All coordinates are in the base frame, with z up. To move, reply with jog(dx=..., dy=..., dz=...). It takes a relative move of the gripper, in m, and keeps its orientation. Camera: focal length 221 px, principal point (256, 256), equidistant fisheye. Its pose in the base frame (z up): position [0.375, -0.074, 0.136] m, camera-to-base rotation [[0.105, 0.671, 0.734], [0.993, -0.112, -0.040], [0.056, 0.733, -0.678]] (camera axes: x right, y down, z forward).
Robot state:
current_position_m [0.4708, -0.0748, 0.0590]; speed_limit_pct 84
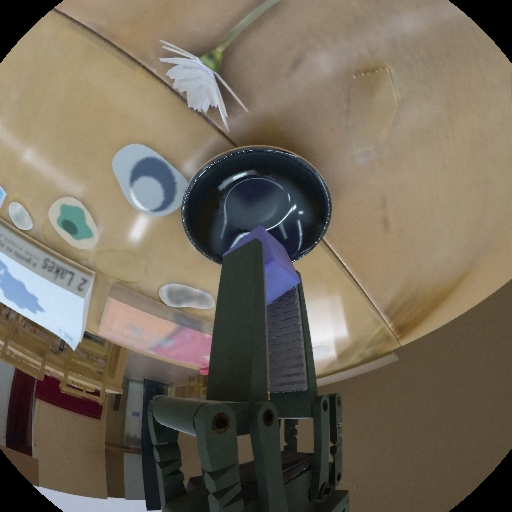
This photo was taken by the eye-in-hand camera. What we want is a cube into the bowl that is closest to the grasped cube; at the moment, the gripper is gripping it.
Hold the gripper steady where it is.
jog(dx=0.0000, dy=0.0000, dz=0.0000)
